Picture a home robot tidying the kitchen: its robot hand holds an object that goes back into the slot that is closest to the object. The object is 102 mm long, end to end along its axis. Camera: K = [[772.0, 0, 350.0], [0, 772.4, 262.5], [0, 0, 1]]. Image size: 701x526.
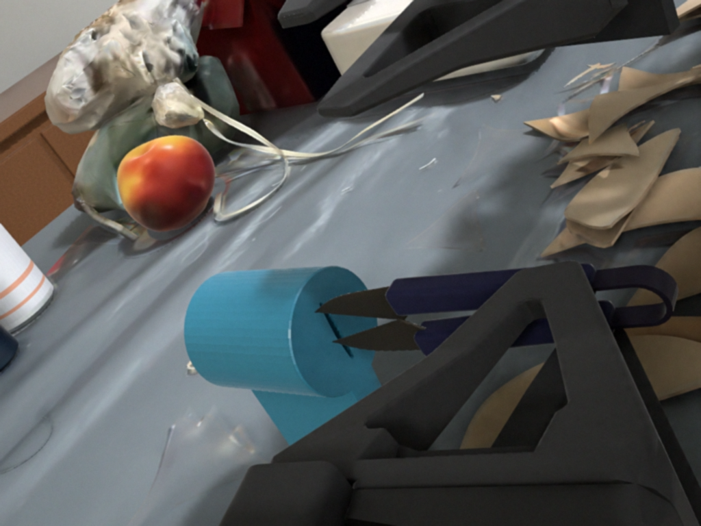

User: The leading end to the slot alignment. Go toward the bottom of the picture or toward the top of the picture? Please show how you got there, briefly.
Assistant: Leading end at [323, 326], slot at [337, 331]
Gap along the axis ≈ 2.3 mm
Pushed straight in, it lands at [317, 326]
Its miss has a component of 4.1 px toward the top of the picture
Scale that way ≈ 3.33 px/mm
Offset = 4.1 / 3.33 = 1.2 mm
So: down
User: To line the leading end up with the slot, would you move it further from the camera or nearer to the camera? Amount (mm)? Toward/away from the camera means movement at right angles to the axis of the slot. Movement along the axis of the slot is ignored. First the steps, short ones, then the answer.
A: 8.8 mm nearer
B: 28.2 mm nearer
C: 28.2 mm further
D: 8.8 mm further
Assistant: Leading end at [323, 326], slot at [337, 331]
Gap along the axis ≈ 2.3 mm
Pushed straight in, it lands at [317, 326]
Its miss has a component of 19.8 px nearer to the camera
Scale that way ≈ 2.26 px/mm
Offset = 19.8 / 2.26 = 8.8 mm
So: D
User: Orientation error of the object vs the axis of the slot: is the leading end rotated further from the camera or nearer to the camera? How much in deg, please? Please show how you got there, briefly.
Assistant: If it were straight, the object would be seen about 47° from end-on
It's seen about 46° from end-on
Its rear end leans 47 - 46 = 1° nearer to the camera, so its leading end points further from the camera
So: further, 1°
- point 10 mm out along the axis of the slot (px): [361, 331]
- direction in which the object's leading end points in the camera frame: [-0.74, 0.12, 0.67]
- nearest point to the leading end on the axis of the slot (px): [342, 331]
